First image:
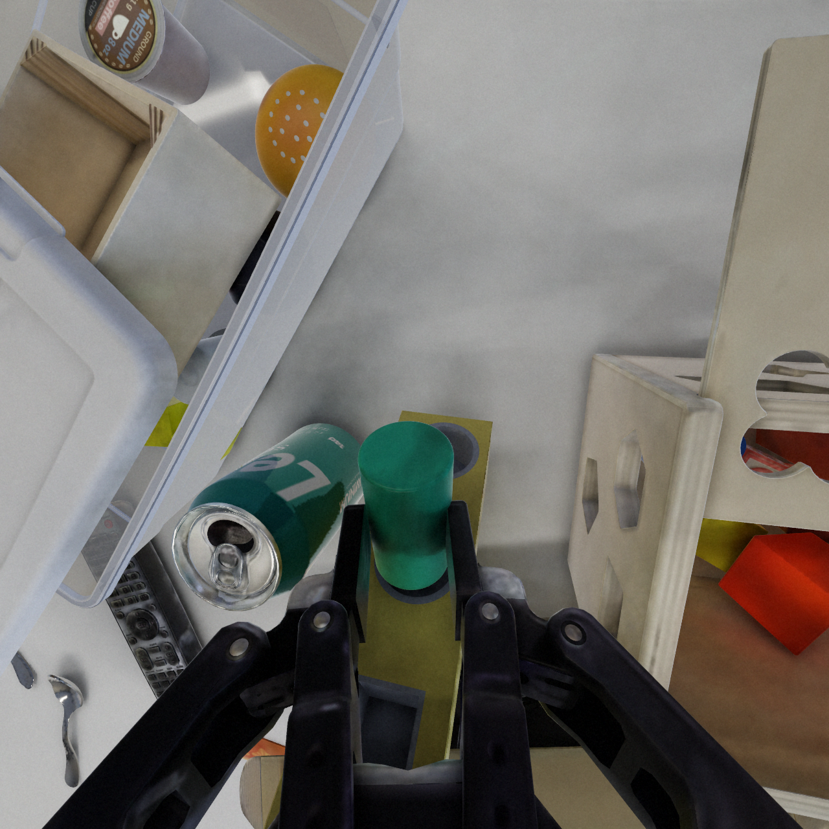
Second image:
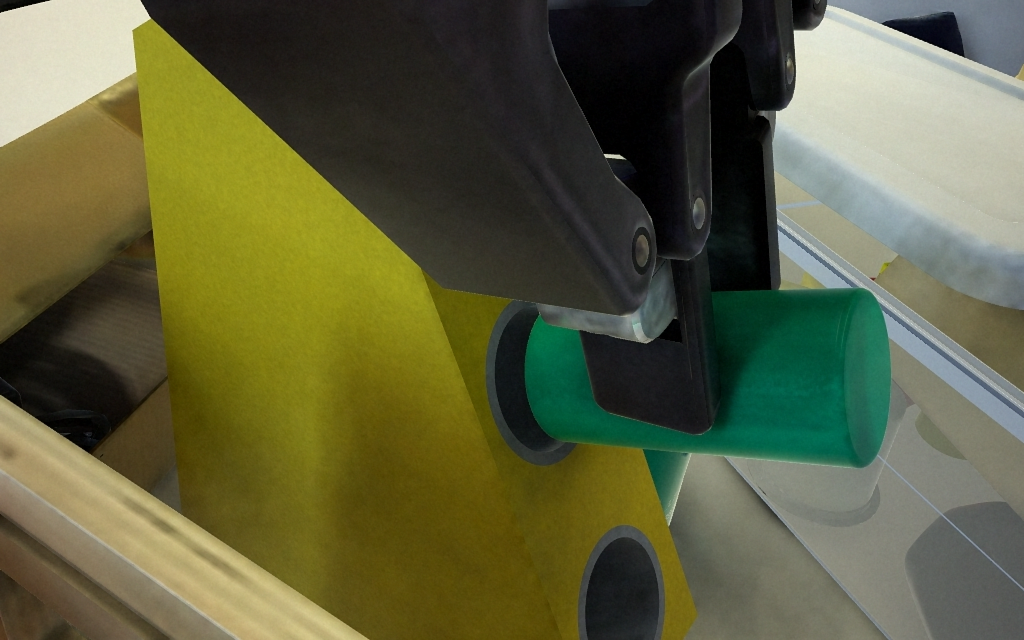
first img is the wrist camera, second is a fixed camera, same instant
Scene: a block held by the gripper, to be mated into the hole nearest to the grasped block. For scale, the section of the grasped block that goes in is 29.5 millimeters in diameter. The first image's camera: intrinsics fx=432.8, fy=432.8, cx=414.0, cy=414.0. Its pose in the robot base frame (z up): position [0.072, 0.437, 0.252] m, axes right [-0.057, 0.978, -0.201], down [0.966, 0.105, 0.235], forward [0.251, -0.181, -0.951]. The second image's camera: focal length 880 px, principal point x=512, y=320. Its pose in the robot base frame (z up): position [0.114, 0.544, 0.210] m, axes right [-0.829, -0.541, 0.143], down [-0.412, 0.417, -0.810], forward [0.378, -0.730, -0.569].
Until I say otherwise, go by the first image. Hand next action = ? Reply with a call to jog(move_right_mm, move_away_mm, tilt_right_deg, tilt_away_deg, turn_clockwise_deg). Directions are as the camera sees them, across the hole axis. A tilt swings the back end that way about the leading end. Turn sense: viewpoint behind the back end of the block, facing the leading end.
jog(1.9, 0.3, -2, -5, 0)
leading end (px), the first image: x=412, y=555
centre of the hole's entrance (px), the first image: x=417, y=559
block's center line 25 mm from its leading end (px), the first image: x=409, y=518
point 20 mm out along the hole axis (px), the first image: x=414, y=536
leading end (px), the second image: x=564, y=368
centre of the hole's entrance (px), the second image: x=542, y=378
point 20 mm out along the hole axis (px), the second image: x=624, y=371
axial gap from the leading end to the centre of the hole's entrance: 5.0 mm
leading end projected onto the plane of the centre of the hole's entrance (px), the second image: x=545, y=370
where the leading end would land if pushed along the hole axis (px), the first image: x=413, y=560
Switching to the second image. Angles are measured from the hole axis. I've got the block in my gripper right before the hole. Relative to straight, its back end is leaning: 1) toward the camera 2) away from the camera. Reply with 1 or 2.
2
